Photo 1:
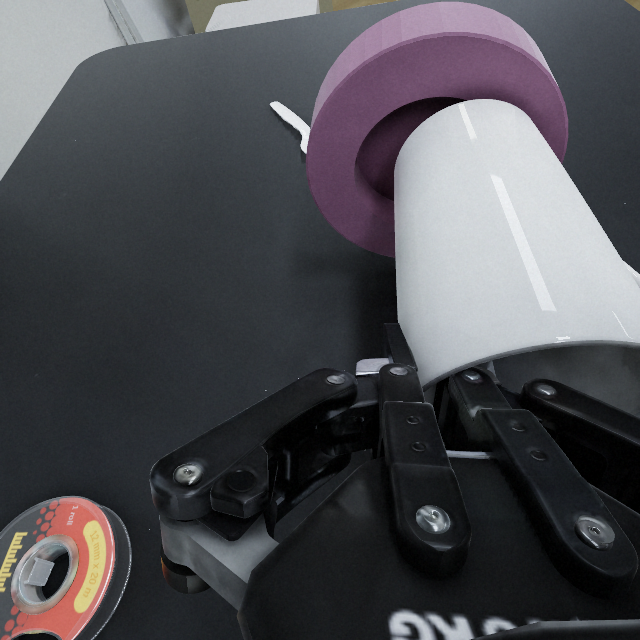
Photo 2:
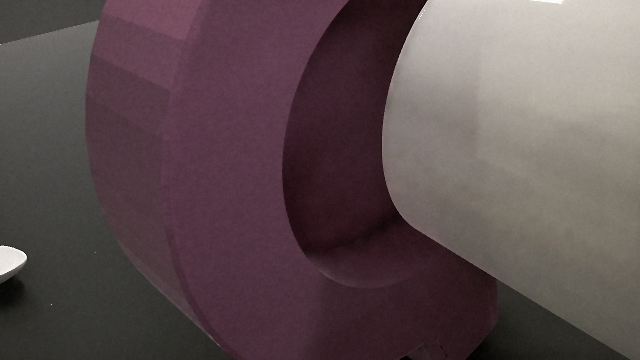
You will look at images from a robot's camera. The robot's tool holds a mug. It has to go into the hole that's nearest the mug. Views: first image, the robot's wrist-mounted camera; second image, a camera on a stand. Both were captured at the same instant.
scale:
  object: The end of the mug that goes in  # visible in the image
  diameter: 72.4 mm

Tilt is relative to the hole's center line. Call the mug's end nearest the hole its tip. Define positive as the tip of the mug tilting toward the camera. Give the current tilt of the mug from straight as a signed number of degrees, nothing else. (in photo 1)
4

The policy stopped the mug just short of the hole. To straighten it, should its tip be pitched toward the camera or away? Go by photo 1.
Its tip should be pitched away from the camera.

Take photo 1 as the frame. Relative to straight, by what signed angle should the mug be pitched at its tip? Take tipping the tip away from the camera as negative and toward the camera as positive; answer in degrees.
-4°

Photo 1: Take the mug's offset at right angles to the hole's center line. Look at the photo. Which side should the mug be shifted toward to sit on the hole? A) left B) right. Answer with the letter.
A

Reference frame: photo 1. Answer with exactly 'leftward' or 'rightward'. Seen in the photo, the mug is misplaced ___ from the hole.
rightward

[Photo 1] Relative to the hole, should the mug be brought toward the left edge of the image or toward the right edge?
It should be brought toward the left edge.

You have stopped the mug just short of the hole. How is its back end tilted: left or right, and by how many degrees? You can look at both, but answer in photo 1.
Right, 3°

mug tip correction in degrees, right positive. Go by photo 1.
3

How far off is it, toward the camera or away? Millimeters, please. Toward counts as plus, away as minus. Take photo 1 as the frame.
+1.8 mm

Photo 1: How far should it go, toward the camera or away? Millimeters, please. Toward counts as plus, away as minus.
-1.8 mm

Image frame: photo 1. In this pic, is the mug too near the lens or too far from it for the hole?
Too near
